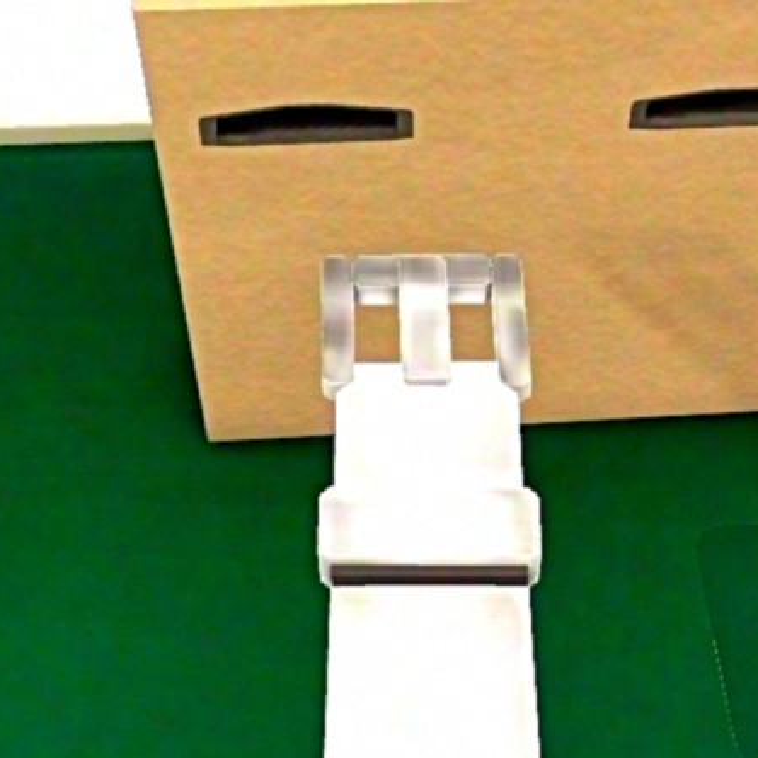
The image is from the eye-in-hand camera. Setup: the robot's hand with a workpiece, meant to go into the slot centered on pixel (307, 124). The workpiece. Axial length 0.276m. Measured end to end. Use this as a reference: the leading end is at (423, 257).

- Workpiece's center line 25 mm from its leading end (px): (421, 445)
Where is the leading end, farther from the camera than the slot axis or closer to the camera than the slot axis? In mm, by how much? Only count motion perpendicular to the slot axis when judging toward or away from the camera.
14.9 mm closer
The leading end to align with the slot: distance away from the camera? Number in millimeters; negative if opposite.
14.9
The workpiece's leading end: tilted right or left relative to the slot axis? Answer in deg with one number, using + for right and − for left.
6
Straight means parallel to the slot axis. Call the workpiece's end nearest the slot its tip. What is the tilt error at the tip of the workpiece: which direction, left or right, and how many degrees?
Right, 6°
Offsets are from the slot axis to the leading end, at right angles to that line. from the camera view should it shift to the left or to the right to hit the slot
to the left
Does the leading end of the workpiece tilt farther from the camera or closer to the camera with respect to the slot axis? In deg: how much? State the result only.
1 degree farther
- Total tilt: 6 degrees
